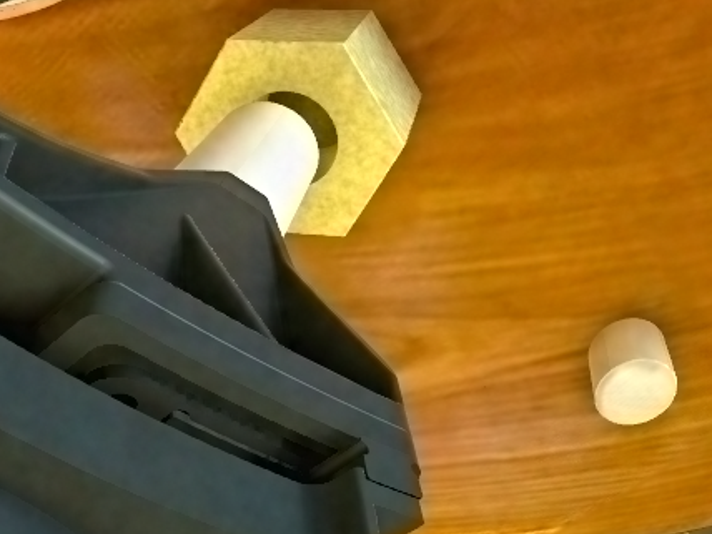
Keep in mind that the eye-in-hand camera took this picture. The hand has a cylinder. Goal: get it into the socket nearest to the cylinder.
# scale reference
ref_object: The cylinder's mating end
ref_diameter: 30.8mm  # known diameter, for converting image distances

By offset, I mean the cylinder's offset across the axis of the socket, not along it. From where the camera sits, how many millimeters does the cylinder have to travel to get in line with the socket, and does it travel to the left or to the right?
2.2 mm, to the right
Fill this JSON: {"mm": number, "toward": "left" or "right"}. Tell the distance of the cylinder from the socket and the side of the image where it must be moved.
{"mm": 2.2, "toward": "right"}
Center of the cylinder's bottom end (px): (266, 151)
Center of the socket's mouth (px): (285, 141)
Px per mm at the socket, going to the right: 3.3
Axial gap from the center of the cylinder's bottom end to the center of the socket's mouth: 0.0142 m
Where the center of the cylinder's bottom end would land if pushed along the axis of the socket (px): (278, 136)
